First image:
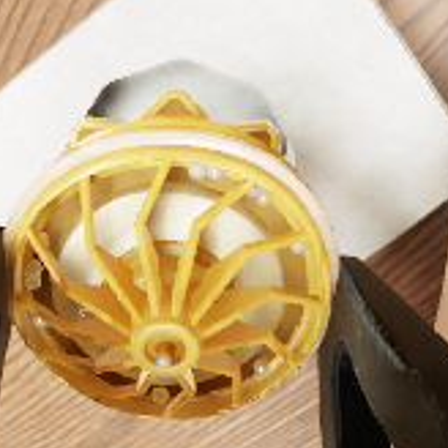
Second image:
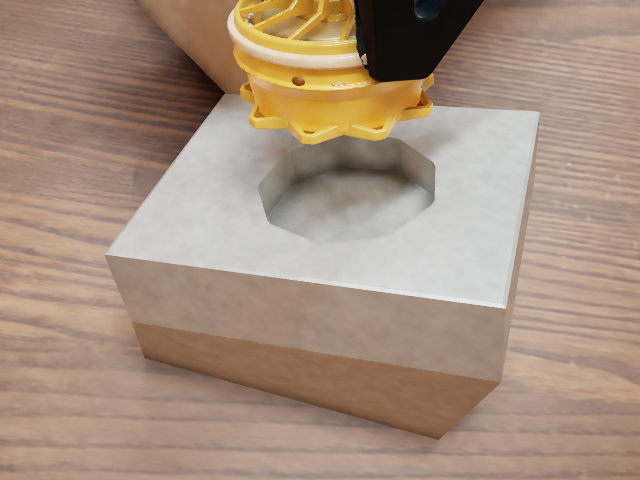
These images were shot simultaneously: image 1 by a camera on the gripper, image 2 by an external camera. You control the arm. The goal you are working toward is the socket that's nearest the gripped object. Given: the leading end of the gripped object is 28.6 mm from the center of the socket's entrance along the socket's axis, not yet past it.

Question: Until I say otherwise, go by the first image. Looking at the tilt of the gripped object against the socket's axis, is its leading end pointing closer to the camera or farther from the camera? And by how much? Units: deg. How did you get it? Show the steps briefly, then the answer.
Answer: If it were straight, the gripped object would be seen about 23° from end-on
It's seen about 27° from end-on
Its tail end leans 27 - 23 = 4° farther from the camera, so its leading end points closer to the camera
Answer: closer, 4°
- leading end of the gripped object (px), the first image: (173, 225)
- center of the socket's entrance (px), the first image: (179, 174)
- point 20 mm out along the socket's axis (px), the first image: (176, 207)
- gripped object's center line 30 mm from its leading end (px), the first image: (163, 323)
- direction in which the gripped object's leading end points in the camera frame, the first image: [0.01, -0.28, 0.96]
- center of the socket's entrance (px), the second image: (347, 184)
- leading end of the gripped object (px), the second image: (338, 96)
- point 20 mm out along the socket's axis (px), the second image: (340, 124)
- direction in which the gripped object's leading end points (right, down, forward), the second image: [0.06, 0.77, 0.63]
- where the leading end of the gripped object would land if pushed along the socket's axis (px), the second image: (348, 184)
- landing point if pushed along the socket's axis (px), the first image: (177, 174)

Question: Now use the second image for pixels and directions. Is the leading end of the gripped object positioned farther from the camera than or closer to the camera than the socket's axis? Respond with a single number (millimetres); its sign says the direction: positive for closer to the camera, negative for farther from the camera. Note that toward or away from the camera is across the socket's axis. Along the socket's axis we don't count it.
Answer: 0.3
